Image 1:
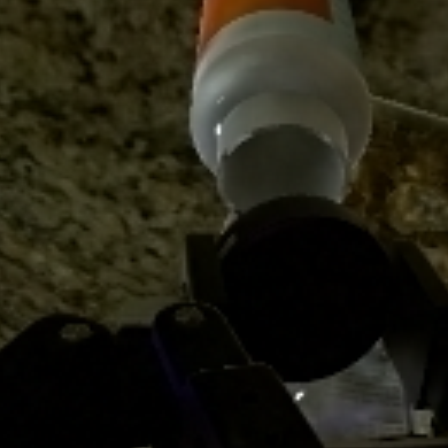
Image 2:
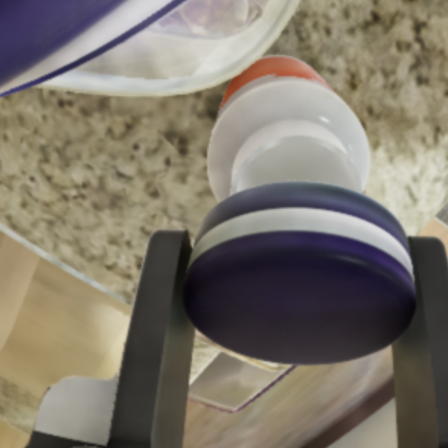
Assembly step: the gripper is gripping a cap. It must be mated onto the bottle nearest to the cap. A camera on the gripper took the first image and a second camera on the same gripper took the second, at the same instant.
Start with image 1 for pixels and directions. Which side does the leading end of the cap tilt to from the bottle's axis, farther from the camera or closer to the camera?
Farther
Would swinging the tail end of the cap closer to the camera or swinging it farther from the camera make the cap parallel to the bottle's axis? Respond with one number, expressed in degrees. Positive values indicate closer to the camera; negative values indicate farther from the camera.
-19
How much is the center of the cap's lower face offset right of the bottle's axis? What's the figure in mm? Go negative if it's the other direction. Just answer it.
2
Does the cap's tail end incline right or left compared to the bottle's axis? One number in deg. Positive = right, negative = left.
10
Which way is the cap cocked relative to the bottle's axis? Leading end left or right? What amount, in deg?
10° left
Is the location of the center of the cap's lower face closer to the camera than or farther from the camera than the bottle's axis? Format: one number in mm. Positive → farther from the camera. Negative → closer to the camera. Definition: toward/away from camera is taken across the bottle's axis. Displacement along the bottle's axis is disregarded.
3
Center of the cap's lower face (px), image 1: (293, 276)
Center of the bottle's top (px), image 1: (283, 179)
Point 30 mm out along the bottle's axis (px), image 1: (285, 265)
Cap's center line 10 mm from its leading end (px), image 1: (301, 297)
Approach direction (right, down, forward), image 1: [0.11, -0.62, 0.78]
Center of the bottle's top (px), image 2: (296, 199)
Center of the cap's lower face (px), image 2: (301, 255)
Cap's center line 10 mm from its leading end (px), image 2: (299, 301)
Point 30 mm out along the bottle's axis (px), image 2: (312, 267)
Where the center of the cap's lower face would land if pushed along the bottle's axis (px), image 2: (288, 188)
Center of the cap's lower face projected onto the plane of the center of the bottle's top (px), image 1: (290, 189)
